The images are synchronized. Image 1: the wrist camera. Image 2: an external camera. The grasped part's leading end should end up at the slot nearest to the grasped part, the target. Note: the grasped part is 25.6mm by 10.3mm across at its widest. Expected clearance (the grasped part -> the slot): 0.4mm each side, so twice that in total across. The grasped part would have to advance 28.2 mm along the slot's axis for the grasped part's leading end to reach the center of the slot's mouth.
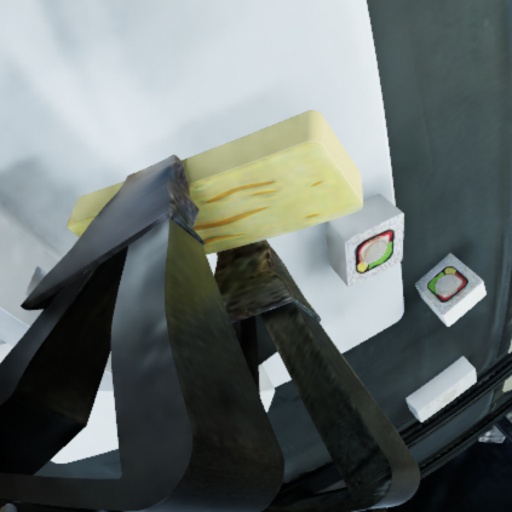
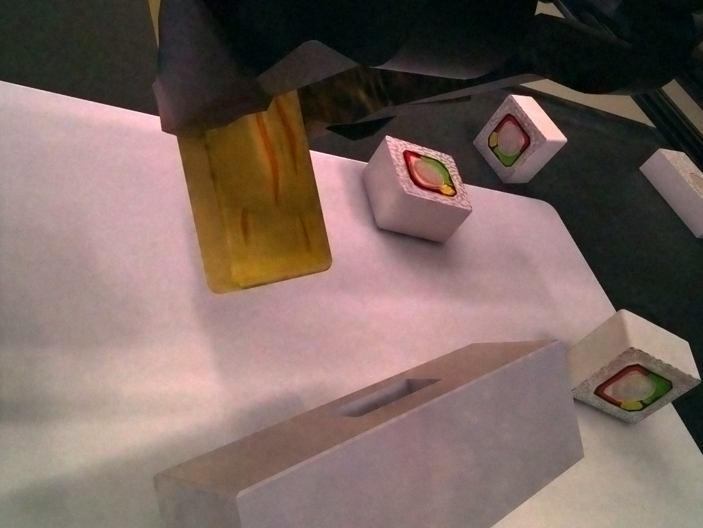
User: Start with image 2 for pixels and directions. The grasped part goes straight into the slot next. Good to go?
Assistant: Not yet. Shift the grasped part 17.9 mm to the right. Then slide it straight in.
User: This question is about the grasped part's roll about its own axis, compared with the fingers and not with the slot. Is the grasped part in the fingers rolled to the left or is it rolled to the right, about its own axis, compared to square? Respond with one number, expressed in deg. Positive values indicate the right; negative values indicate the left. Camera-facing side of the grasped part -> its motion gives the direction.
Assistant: -5
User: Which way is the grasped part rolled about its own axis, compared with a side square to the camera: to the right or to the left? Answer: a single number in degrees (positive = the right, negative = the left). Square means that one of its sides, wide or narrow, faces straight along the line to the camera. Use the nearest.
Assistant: 35
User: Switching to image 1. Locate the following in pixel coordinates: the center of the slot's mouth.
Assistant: [60, 300]
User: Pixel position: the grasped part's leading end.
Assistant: [99, 236]
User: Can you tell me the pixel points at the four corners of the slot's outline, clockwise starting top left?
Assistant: [37, 265], [93, 305], [83, 332], [25, 294]
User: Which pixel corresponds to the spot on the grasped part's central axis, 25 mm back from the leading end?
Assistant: [163, 218]
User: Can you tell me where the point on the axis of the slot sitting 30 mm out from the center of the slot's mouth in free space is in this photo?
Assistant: [124, 292]
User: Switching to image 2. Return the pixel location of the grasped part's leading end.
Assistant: [274, 282]
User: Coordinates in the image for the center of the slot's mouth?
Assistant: [384, 396]
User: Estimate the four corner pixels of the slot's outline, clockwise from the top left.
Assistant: [321, 414], [406, 378], [443, 379], [358, 417]
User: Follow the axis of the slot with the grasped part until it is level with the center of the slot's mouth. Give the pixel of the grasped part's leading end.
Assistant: [301, 414]
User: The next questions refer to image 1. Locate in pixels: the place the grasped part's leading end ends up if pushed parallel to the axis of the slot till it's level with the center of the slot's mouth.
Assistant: [42, 250]
